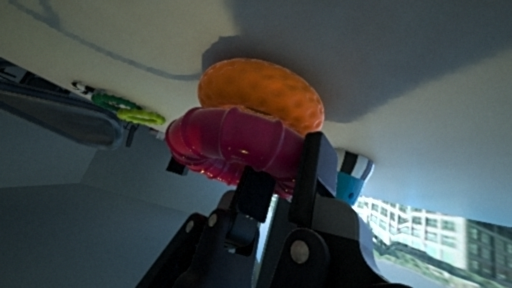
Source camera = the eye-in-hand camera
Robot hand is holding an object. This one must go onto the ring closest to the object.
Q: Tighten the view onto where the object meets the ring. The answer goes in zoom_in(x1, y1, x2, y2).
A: zoom_in(180, 30, 400, 250)
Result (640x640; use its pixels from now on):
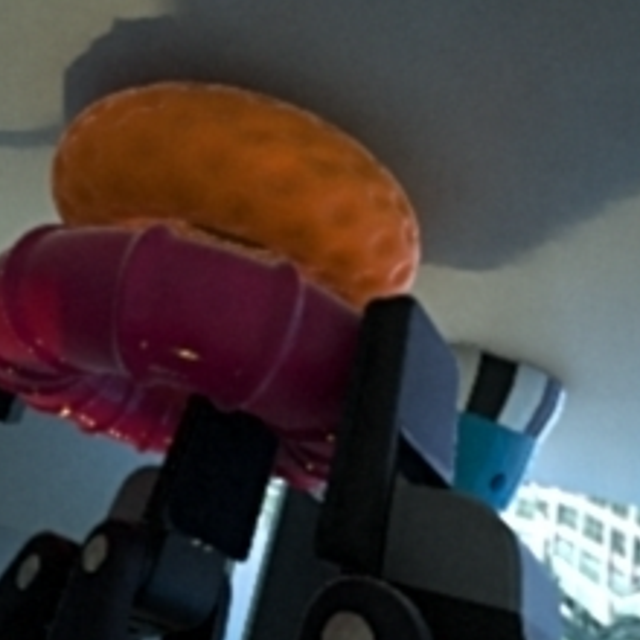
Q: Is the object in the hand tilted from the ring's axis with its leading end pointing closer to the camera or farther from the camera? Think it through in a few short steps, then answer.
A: If it were straight, the object would be seen about 78° from end-on
It's seen about 66° from end-on
Its tail end leans 78 - 66 = 12° closer to the camera, so its leading end points farther from the camera
So: farther
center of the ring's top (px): (216, 283)
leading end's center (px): (205, 335)
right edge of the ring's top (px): (361, 329)
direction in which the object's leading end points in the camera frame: [0.25, -0.87, 0.42]
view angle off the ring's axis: 72°
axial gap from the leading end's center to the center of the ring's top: 14.1 mm
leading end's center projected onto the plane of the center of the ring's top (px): (222, 281)
